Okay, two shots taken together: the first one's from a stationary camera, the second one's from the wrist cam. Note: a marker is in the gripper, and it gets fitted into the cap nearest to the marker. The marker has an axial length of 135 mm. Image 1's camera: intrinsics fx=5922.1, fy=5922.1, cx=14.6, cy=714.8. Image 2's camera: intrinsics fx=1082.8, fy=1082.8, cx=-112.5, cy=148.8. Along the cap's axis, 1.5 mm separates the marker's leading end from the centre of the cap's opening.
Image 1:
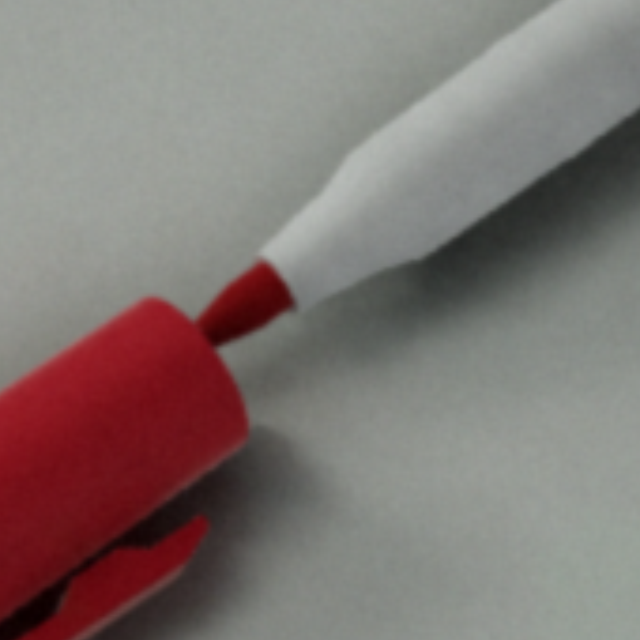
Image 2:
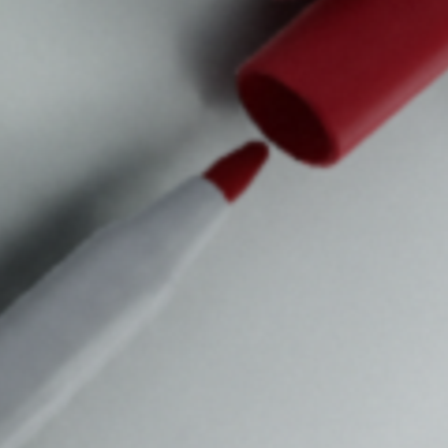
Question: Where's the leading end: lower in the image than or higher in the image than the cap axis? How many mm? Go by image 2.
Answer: 0.6 mm lower

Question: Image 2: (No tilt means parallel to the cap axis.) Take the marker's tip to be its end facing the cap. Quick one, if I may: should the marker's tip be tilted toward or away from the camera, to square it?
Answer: Toward

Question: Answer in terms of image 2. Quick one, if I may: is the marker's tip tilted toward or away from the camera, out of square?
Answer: Away

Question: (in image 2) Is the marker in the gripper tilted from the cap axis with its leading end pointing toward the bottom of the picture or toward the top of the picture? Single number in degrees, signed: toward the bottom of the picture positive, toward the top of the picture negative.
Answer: -2

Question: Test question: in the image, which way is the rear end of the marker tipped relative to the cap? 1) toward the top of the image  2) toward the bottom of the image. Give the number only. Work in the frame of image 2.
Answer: 2

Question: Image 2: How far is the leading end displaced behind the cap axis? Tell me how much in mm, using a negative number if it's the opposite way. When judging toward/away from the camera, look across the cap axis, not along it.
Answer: 2.8

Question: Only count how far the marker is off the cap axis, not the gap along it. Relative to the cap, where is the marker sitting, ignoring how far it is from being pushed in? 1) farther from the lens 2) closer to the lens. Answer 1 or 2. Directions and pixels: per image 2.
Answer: 1
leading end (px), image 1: (191, 344)
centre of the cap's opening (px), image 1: (196, 369)
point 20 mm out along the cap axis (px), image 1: (449, 195)
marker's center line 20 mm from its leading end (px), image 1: (443, 165)
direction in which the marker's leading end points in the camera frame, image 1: [-0.79, 0.57, -0.23]
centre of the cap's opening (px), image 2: (284, 118)
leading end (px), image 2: (265, 144)
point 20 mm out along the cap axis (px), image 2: (102, 274)
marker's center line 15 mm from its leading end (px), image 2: (138, 260)
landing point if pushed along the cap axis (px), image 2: (278, 133)
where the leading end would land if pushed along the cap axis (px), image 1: (172, 357)
